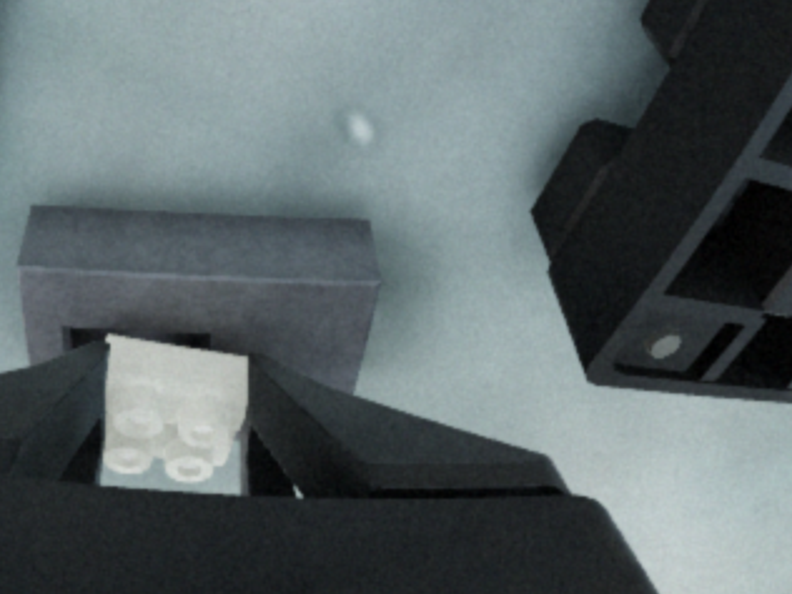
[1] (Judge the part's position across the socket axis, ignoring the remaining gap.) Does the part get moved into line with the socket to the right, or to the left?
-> left
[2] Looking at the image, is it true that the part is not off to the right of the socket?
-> No
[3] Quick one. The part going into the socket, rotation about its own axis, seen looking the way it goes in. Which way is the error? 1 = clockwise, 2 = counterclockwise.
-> 1
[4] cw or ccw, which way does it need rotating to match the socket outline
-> ccw
